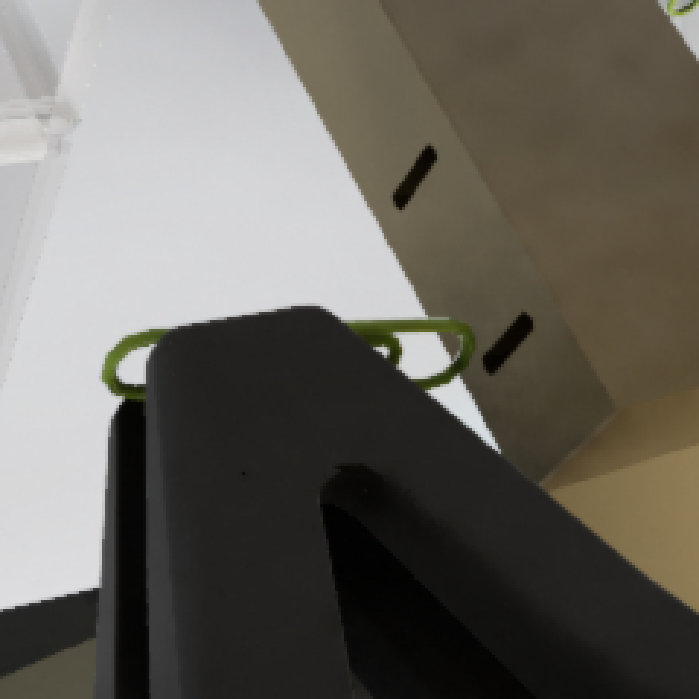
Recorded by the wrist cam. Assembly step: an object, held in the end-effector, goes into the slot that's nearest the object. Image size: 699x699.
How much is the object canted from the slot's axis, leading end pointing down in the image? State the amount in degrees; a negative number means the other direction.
+8

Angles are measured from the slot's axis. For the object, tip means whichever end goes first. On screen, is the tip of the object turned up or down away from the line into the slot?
down

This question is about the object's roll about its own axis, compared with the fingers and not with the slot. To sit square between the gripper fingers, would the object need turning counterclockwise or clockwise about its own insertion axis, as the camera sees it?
Clockwise

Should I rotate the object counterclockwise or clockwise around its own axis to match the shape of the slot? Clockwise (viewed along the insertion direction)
Clockwise

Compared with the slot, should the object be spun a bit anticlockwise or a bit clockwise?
clockwise
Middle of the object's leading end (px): [471, 352]
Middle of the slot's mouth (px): [507, 343]
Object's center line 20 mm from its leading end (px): [260, 364]
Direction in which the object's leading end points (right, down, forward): [0.82, -0.02, 0.57]
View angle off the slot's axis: 50 deg
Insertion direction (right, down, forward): [0.78, -0.15, 0.61]

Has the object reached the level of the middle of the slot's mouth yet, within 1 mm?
No
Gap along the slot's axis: 4 mm
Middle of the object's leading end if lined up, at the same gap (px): [469, 352]
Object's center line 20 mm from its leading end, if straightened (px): [270, 397]
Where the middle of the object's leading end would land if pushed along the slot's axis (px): [509, 344]
